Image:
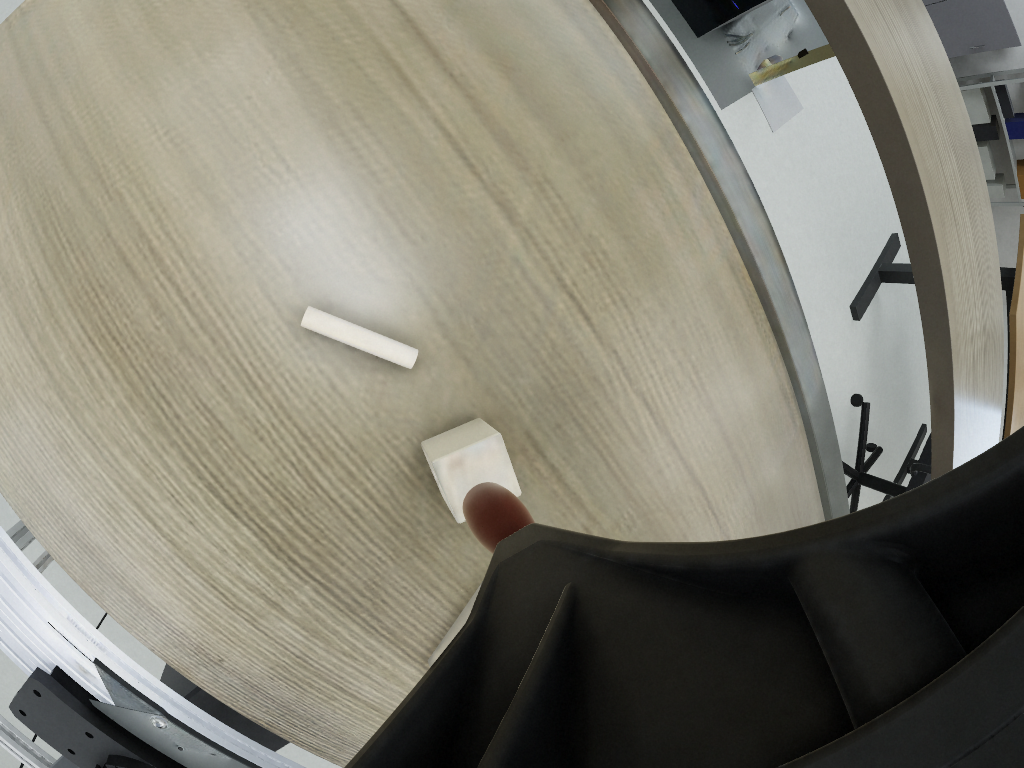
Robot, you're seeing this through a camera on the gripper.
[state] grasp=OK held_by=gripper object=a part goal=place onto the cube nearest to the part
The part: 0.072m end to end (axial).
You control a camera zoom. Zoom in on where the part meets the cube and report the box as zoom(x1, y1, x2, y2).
zoom(360, 410, 530, 580)
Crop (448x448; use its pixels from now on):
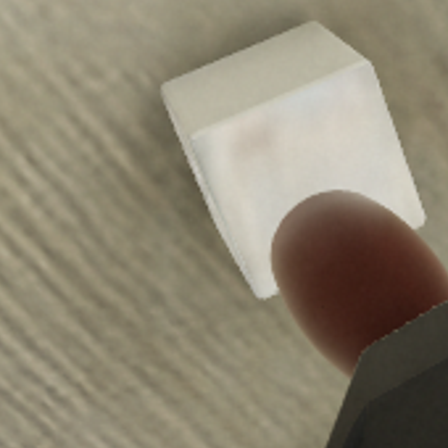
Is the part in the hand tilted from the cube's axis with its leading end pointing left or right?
right
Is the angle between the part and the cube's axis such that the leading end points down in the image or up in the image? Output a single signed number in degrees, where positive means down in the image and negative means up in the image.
6.3
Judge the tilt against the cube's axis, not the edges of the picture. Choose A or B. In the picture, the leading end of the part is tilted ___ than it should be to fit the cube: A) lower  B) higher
A
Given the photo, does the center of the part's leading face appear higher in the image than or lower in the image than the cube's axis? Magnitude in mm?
2 mm lower
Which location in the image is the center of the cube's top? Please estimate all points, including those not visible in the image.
(315, 186)
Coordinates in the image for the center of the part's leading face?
(333, 250)
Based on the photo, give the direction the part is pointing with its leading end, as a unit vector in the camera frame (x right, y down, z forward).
[-0.29, -0.05, 0.95]
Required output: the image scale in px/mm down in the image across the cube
6.2
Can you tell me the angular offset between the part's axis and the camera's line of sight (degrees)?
22.9
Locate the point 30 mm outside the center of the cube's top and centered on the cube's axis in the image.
(384, 269)
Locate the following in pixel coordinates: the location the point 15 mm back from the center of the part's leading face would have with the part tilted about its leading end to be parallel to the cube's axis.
(369, 298)
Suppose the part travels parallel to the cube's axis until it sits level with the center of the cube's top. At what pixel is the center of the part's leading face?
(296, 202)
